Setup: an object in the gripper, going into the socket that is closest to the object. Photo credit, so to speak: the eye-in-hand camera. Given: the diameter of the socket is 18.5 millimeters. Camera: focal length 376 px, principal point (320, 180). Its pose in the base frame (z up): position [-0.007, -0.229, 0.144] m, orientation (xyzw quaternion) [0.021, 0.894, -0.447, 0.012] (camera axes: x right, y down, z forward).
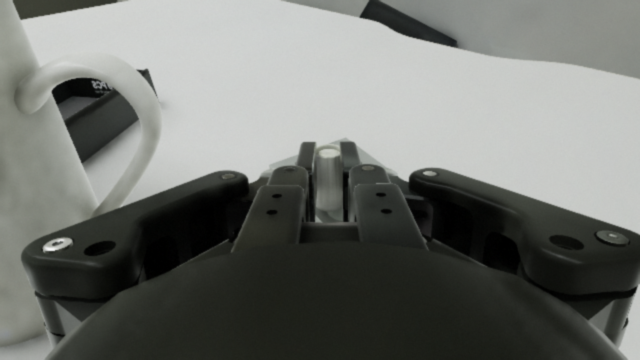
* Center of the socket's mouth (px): (345, 207)
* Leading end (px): (330, 203)
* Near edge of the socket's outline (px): (346, 221)
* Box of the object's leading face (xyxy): [315, 194, 345, 212]
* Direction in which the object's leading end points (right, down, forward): [0.04, 0.85, 0.52]
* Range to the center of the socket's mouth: 17.7 cm
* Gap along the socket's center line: 0.7 mm
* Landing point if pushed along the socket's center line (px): (330, 204)

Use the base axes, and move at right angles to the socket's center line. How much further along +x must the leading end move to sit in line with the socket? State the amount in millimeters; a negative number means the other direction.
-7.1

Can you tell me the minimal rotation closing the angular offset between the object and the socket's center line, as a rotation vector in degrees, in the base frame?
[-6, 0, 0]

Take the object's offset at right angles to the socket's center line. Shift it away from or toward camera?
Toward

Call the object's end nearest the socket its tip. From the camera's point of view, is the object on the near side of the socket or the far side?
The far side.

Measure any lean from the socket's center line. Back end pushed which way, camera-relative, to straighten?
Toward the camera.

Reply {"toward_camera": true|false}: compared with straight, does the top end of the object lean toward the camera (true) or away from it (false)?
{"toward_camera": false}

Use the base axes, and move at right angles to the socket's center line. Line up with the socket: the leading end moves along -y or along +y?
+y

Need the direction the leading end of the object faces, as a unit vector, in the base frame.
[0.00, 0.10, -1.00]

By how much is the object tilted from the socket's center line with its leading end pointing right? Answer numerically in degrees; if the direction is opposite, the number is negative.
0

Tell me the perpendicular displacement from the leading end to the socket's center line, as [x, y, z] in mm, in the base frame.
[-7.1, 2.8, 0.0]
